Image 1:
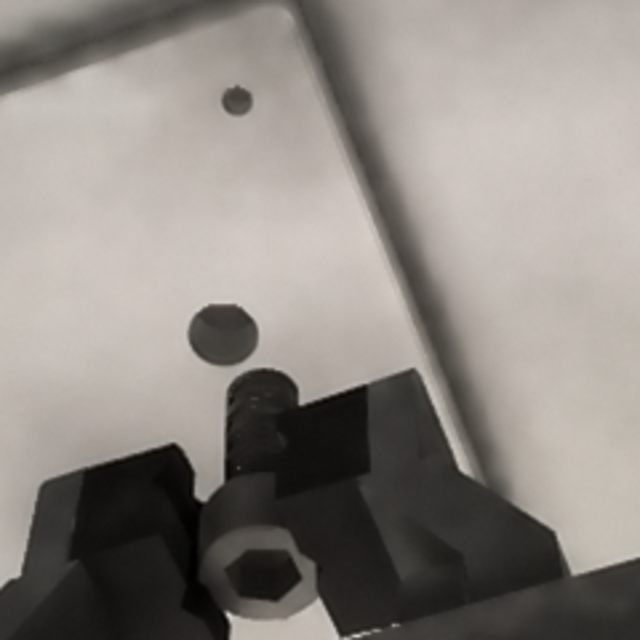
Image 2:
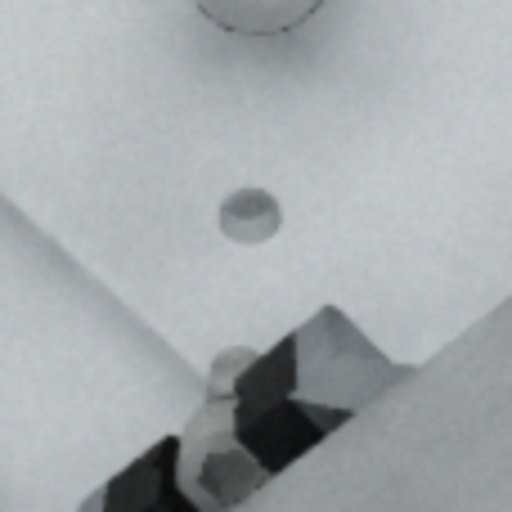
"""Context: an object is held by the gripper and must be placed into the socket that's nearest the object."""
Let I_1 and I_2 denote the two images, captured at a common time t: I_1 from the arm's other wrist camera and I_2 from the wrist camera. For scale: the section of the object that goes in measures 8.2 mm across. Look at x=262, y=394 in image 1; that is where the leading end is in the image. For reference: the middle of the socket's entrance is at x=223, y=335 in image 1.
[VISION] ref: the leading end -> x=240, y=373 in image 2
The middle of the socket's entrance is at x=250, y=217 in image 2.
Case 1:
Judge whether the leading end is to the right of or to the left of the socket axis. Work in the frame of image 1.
right
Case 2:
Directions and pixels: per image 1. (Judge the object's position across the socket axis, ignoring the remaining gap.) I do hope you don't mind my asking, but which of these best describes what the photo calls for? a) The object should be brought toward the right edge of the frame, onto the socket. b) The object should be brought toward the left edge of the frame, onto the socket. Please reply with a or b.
b
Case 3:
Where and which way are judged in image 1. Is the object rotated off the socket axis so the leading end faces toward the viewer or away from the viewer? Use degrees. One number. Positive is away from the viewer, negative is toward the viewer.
-7
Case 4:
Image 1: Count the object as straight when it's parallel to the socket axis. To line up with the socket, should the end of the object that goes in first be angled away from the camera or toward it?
away
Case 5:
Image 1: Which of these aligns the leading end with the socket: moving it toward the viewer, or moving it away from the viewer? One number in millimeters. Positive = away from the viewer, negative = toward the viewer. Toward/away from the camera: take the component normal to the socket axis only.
8
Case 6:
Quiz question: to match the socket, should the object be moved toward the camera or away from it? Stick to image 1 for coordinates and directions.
Away from it
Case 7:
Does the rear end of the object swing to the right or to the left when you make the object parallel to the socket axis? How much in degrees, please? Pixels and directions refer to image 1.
3° left
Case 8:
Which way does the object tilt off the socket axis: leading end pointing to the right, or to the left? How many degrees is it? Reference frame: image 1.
3° left
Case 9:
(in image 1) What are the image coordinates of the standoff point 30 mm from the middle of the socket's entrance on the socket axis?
x=207, y=466
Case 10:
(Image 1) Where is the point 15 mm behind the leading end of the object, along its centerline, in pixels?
x=262, y=484
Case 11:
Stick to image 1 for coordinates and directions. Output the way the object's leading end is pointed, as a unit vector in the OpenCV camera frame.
[0.00, -0.49, 0.87]
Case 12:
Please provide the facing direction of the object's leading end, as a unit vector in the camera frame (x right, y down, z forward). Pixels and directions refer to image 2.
[0.10, -0.46, 0.88]
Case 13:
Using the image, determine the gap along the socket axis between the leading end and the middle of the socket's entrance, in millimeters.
27
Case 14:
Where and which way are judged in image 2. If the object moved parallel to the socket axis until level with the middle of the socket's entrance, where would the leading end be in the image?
x=230, y=277
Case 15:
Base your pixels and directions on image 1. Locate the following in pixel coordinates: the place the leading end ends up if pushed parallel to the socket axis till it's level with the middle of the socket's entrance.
x=271, y=280
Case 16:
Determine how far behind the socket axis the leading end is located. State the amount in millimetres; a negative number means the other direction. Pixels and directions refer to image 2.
9
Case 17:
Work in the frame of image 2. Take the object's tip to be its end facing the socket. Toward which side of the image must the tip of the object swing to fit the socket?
Left
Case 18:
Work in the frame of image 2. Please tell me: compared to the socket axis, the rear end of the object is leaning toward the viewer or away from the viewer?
toward
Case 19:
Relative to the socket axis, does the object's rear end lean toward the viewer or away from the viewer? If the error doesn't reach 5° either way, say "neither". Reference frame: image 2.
toward
